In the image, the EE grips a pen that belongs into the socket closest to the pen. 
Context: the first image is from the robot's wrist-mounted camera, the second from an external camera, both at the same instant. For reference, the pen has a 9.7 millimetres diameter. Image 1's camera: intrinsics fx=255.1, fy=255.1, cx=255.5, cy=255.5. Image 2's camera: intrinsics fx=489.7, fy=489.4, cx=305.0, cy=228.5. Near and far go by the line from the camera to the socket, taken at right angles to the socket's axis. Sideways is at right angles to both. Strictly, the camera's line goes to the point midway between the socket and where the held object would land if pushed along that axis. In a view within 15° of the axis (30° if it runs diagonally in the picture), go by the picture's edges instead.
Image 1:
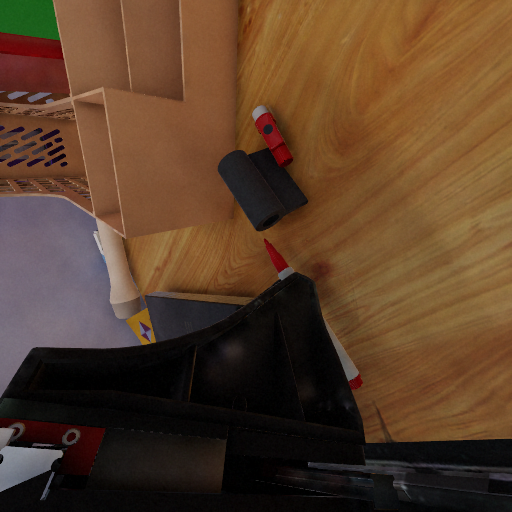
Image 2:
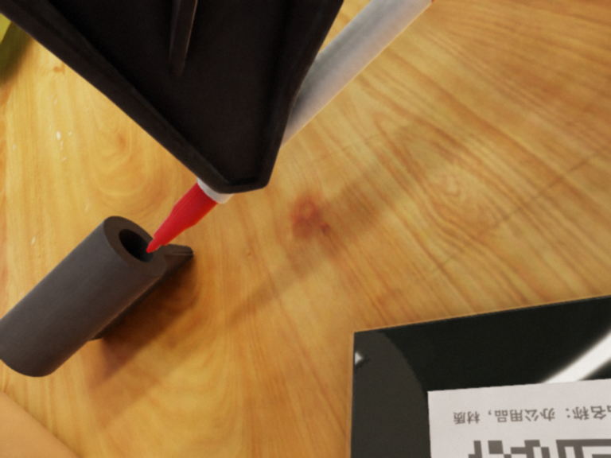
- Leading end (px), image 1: (264,238)
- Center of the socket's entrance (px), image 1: (271,220)
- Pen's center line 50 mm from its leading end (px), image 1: (308,308)
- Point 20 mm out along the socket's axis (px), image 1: (288,247)
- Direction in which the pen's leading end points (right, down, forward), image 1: [-0.50, -0.82, 0.27]
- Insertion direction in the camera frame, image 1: [-0.52, -0.82, 0.24]
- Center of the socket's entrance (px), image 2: (136,245)
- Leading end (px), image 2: (147,251)
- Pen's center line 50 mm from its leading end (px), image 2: (284,117)
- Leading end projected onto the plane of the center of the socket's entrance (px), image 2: (132,265)
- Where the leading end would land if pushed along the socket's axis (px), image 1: (259,231)
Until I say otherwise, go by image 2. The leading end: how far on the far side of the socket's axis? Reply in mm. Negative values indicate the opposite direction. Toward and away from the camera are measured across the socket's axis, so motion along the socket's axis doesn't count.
-9.9
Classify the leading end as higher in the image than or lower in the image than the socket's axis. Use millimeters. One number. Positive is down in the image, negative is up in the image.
3.2
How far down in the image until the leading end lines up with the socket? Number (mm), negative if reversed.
-3.2
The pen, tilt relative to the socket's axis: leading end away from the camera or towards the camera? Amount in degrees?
Away, 1°
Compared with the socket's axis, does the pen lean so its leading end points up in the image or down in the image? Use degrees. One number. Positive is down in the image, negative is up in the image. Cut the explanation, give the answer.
2
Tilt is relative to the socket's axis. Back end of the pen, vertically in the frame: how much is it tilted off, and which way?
2°, up
